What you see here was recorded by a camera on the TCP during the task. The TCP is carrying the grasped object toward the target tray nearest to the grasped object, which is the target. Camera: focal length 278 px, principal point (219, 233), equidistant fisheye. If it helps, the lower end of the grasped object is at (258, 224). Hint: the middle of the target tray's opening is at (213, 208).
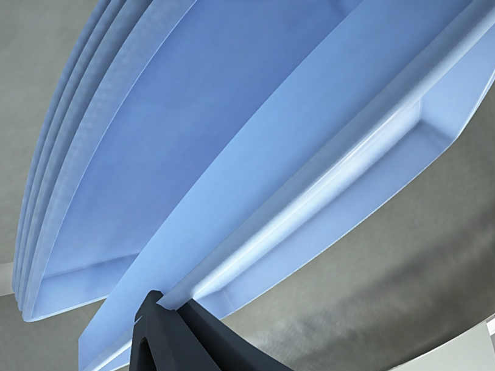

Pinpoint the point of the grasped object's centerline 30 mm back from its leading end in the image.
(285, 266)
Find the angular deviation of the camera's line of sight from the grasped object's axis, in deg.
75.4 degrees
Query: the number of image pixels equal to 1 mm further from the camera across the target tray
0.5
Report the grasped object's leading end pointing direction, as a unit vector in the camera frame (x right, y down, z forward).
[-0.50, -0.81, 0.30]
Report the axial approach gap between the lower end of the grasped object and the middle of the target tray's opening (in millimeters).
21.6 mm
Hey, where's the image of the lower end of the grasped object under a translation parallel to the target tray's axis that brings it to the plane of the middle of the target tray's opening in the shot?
(240, 195)
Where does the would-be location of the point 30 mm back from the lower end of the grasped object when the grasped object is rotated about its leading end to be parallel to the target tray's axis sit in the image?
(283, 267)
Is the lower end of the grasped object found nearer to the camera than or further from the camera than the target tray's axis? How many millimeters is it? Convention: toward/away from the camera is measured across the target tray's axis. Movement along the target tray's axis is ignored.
Further, 6.8 mm
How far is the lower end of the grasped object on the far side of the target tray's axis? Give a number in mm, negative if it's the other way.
6.8
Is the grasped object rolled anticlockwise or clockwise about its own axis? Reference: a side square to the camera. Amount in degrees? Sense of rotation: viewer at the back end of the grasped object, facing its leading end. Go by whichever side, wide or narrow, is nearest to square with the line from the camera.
Anticlockwise, 27.7 degrees
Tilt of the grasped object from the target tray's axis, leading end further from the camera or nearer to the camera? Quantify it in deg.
Further, 5.4 degrees
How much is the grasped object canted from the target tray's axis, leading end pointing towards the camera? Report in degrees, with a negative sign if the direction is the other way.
-5.4
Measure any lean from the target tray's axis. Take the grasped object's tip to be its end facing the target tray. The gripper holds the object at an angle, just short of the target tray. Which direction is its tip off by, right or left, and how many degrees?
Left, 2.7 degrees
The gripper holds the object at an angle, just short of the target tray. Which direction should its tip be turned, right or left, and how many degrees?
Right, 2.7 degrees
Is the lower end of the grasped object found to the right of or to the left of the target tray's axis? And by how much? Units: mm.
Right, 18.4 mm
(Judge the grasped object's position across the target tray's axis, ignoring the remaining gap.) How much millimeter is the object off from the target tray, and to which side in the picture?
18.4 mm to the right
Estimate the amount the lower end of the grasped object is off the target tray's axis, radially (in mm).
19.6 mm
